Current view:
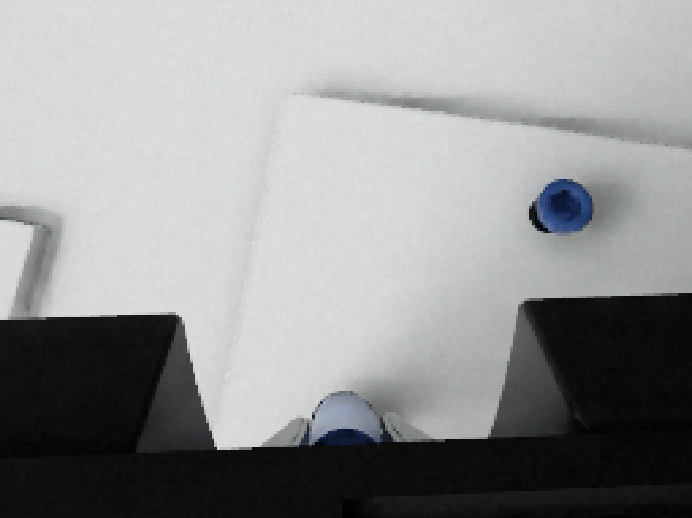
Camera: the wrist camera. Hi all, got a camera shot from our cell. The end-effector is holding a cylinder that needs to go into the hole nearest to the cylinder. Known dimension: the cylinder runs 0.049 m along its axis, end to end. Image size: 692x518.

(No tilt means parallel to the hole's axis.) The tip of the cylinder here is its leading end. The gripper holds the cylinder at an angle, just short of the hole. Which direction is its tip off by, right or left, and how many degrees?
Left, 6 degrees
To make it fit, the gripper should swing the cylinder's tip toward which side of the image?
Right
